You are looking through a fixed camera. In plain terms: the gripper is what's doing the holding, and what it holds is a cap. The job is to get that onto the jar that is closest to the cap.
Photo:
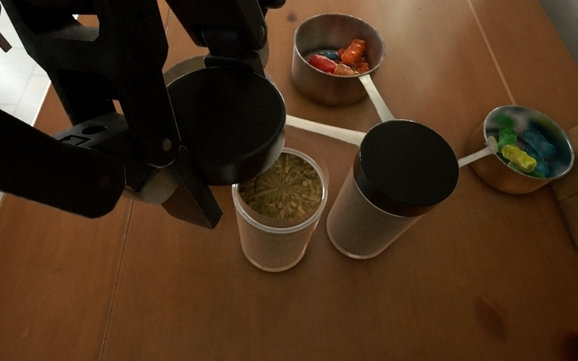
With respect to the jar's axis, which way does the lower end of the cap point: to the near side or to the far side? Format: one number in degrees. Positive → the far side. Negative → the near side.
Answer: -5
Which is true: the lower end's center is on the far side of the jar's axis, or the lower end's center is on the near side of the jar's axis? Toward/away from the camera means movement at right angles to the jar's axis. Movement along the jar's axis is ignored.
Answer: far side
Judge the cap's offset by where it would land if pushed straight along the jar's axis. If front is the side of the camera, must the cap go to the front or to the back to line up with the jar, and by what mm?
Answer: To the front, 5.8 mm.
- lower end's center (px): (223, 134)
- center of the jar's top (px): (280, 186)
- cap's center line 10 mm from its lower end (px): (220, 114)
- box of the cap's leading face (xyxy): [160, 91, 285, 186]
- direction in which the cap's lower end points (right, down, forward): [-0.05, 0.53, 0.84]
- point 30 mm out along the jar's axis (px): (284, 149)
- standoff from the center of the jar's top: 3.19 cm
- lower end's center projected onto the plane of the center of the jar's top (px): (230, 175)
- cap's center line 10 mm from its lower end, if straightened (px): (221, 116)
